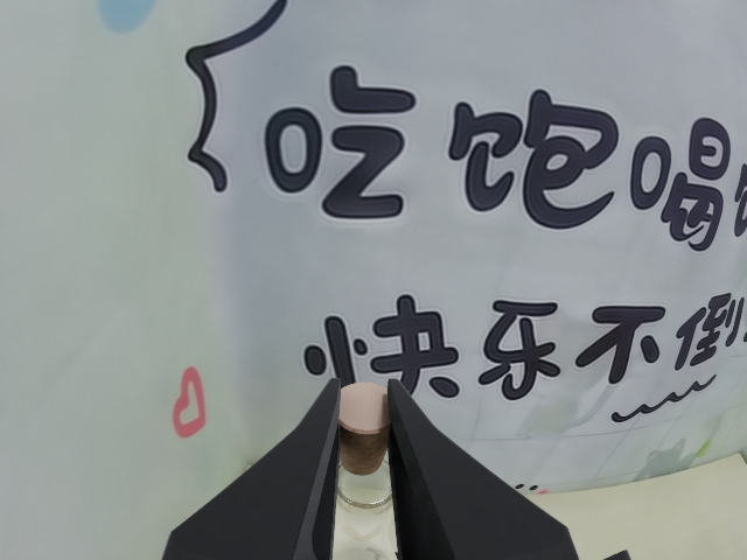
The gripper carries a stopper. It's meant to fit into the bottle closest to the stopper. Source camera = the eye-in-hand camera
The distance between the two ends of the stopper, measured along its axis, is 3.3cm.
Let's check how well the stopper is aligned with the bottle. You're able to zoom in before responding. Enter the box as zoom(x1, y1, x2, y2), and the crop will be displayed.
zoom(300, 380, 450, 530)
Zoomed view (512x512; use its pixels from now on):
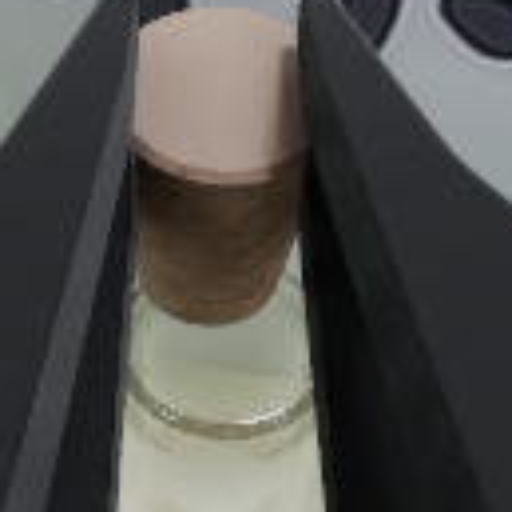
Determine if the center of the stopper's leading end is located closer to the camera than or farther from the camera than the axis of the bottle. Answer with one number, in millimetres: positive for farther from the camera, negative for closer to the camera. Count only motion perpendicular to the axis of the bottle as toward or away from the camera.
+2
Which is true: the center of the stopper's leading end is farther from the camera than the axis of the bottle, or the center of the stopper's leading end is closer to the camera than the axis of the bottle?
Farther
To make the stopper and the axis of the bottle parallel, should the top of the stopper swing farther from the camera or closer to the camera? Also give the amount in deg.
1° farther
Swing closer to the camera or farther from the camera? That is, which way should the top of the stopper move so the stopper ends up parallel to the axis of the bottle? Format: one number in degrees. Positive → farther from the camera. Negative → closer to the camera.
+1
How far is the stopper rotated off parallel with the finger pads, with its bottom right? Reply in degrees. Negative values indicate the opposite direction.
-2
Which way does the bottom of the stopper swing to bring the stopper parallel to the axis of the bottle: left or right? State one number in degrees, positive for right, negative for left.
+1
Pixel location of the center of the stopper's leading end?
(207, 269)
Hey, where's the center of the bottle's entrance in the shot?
(226, 338)
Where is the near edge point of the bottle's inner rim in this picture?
(221, 414)
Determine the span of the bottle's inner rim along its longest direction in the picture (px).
179
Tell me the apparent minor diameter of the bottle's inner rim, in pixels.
145
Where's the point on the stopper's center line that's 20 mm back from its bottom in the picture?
(216, 168)
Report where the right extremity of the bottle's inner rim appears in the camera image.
(315, 342)
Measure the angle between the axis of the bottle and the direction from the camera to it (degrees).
30
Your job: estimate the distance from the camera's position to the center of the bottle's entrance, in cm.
14.8 cm
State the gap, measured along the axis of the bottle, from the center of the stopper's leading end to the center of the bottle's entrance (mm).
14
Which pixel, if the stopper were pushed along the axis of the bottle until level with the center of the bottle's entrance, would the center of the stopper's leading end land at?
(204, 326)
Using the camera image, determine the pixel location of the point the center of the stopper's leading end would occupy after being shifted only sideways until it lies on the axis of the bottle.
(230, 281)
